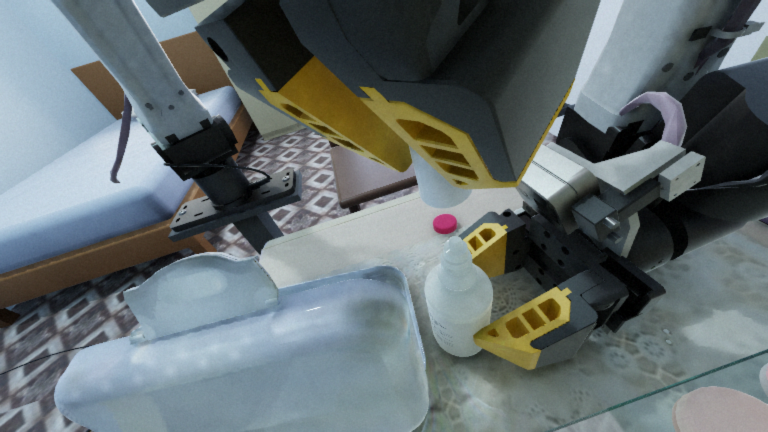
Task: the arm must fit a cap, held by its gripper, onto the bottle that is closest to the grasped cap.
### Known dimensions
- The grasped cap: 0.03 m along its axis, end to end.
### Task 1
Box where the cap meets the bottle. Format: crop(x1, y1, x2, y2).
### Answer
crop(360, 130, 500, 270)
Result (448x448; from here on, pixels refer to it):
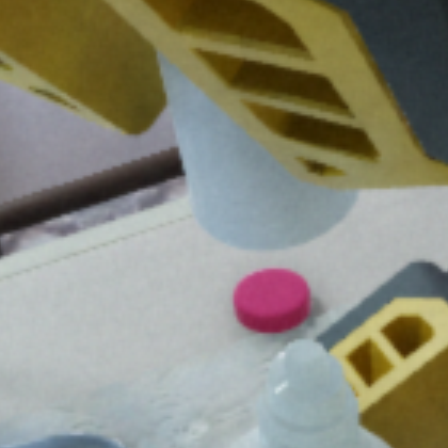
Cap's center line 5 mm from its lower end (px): [268, 162]
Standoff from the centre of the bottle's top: 0.0339 m
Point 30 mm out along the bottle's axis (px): [296, 214]
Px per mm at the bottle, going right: 6.1
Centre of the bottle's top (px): [304, 349]
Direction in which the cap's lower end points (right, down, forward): [0.33, 0.58, 0.75]
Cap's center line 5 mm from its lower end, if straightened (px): [271, 157]
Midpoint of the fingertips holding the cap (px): [243, 114]
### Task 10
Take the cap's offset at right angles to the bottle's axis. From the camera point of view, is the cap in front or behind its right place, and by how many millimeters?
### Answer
Behind, 2.3 mm
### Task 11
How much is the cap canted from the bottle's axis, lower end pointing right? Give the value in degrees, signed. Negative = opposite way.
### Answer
5.3
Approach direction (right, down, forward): [0.22, 0.72, 0.66]
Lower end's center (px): [273, 185]
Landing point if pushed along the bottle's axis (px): [286, 340]
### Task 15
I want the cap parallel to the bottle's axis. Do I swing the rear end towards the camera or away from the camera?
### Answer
Away
